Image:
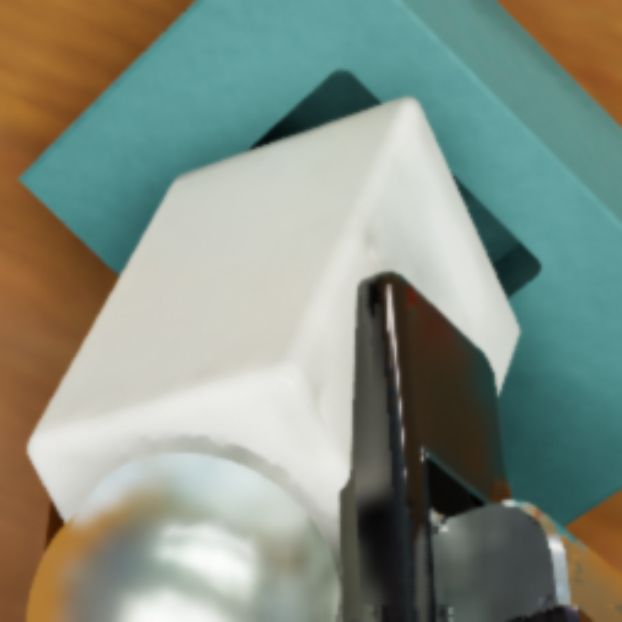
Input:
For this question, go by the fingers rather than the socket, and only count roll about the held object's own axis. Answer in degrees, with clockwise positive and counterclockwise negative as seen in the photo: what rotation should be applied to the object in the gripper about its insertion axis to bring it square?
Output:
-7°
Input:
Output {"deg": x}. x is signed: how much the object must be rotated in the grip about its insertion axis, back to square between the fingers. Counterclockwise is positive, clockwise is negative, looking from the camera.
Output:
{"deg": 7}
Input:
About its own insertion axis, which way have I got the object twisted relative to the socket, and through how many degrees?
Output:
Clockwise, through 21 degrees.
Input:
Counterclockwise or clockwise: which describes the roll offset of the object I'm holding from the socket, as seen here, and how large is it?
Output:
Clockwise, 21°.
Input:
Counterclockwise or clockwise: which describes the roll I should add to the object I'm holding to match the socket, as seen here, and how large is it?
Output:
Counterclockwise, 21°.
